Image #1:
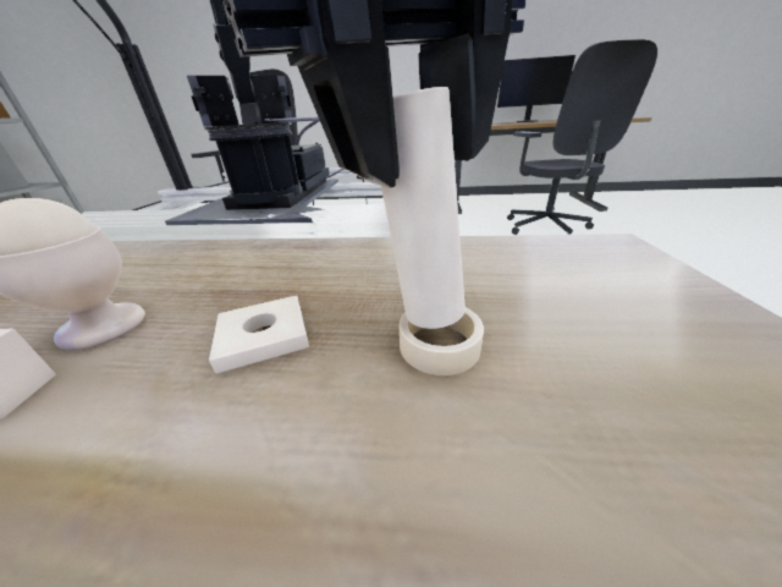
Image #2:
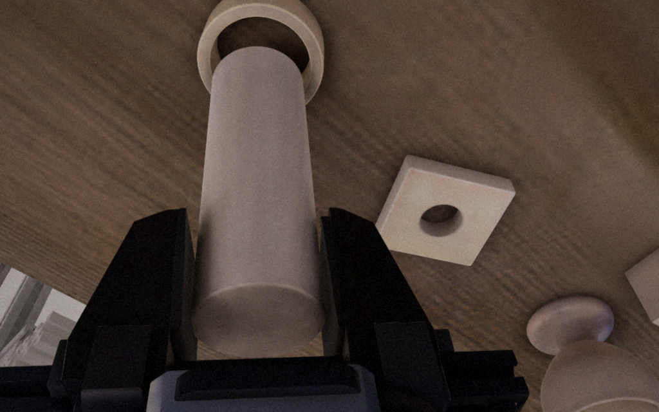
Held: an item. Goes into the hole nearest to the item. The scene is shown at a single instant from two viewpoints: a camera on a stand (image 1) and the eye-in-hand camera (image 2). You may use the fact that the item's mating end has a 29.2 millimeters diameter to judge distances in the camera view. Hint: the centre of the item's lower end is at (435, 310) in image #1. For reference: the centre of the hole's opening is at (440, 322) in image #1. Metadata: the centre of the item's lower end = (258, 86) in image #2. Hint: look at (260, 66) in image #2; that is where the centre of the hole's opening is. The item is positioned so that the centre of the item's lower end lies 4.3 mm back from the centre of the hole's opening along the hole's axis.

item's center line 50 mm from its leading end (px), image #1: (421, 210)
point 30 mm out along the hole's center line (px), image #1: (443, 267)
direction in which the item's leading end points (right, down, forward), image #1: [0.19, 0.86, 0.48]
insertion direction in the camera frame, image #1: [0.05, 0.85, 0.52]
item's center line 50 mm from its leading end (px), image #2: (259, 194)
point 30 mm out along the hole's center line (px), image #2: (251, 114)
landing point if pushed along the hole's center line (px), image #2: (259, 80)
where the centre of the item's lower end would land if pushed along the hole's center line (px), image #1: (434, 317)
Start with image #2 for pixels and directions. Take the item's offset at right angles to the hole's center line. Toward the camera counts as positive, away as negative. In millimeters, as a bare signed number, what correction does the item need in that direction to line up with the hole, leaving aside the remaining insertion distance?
4.8
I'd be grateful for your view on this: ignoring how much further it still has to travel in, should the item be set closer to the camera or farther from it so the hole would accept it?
closer
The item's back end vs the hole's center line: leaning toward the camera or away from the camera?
away
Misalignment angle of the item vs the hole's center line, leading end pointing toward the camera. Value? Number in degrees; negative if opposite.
5
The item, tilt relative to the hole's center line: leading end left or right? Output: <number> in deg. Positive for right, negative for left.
-6
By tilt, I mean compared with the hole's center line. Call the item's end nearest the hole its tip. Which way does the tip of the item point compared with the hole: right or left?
Left
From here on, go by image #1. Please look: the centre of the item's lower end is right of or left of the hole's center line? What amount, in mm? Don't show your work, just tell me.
left, 3.0 mm
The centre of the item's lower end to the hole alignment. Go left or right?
right
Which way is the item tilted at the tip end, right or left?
Right
